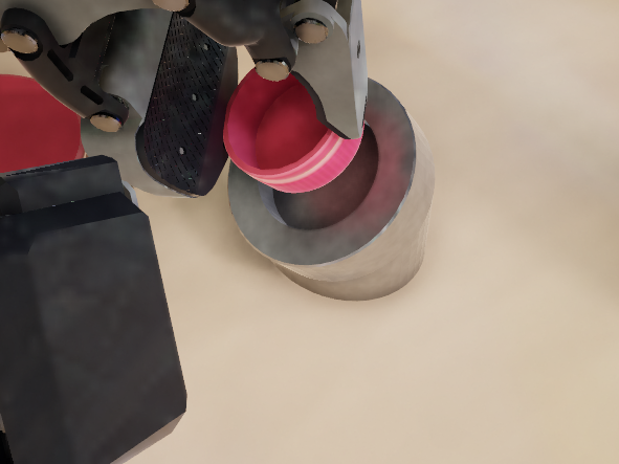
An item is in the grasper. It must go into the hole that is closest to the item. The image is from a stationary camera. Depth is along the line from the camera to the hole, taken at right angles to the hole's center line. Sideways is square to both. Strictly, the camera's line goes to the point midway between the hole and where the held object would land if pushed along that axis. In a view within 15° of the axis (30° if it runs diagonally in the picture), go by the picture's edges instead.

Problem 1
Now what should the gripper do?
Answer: Tilt the item's tail end 5° to the near side, pivoting on its leading end. Move the item 5.8 mm toward the bottom of the picture and 5.1 mm to the near side. Then slide it straight in.
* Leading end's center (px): [309, 135]
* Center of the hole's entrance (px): [316, 166]
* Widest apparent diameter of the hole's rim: 133 px
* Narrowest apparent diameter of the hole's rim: 112 px
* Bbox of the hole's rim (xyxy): [257, 104, 378, 230]
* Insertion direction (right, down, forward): [0.41, 0.27, 0.87]
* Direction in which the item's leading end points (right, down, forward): [0.46, 0.31, 0.83]
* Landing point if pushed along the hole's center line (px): [317, 143]
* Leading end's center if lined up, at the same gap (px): [307, 159]
